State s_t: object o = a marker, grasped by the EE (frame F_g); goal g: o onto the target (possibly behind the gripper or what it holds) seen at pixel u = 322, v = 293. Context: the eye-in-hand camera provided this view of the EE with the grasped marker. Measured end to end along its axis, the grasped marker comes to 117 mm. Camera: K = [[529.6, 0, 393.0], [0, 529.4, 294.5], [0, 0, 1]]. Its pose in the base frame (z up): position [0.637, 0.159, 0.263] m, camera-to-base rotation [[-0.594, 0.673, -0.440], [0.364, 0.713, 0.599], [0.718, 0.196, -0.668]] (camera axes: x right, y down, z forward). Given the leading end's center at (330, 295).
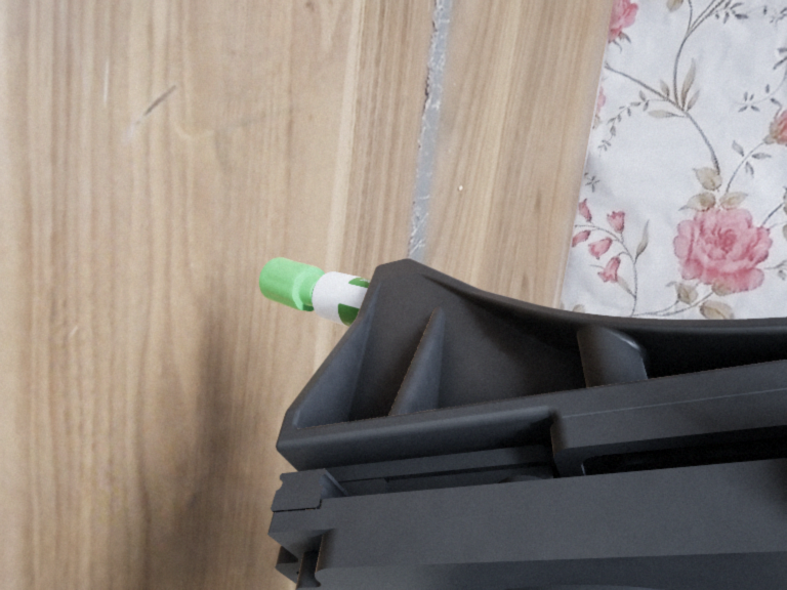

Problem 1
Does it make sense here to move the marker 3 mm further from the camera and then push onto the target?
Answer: No. That move goes the wrong way. Move the marker 3 mm nearer to the camera. Then push it straight on.
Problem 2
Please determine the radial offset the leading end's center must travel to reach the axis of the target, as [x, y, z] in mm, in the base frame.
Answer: [1.8, -2.6, 0.0]
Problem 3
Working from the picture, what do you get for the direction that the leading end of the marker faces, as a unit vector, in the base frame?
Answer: [0.02, 0.01, -1.00]
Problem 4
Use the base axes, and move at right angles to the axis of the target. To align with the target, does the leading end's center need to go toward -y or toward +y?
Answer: -y
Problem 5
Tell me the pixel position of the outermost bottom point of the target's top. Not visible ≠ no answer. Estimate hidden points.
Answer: (317, 307)
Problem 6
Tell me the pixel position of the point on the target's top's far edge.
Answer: (333, 296)
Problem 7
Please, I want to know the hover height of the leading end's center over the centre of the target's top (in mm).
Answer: 1
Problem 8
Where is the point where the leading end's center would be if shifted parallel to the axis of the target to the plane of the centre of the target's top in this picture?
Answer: (329, 295)
